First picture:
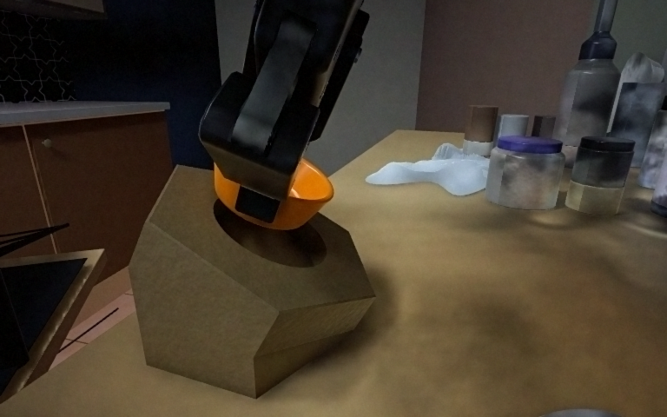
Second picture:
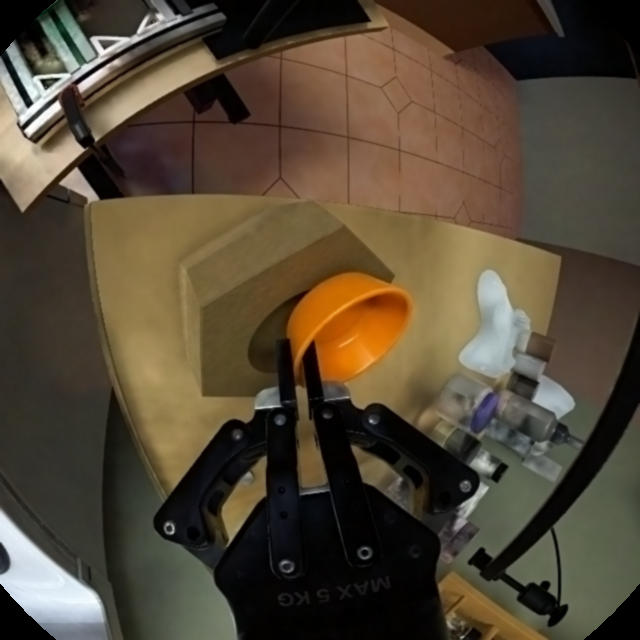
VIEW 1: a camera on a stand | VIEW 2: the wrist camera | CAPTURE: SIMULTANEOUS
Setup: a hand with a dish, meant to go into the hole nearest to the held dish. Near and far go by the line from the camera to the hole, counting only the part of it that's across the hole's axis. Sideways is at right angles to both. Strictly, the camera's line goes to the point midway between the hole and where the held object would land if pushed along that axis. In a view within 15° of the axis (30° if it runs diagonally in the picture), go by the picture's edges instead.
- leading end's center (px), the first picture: (261, 202)
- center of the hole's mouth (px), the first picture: (273, 227)
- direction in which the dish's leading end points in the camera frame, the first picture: [-0.44, 0.81, 0.38]
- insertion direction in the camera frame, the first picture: [-0.47, 0.82, 0.33]
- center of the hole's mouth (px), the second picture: (303, 334)
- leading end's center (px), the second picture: (332, 312)
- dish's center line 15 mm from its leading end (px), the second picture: (345, 330)
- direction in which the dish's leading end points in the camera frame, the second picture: [-0.49, -0.67, 0.56]
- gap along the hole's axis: 3.2 mm
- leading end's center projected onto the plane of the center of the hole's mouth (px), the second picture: (329, 309)
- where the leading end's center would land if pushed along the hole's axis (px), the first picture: (259, 206)

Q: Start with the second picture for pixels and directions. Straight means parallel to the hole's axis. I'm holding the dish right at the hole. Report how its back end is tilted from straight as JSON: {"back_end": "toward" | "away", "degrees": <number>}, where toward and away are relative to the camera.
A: {"back_end": "toward", "degrees": 3}

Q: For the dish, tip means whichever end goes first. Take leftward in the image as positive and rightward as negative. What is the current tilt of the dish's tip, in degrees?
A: -2°

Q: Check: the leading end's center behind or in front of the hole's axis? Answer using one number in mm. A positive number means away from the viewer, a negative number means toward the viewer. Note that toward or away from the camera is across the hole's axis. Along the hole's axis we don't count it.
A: -4.5
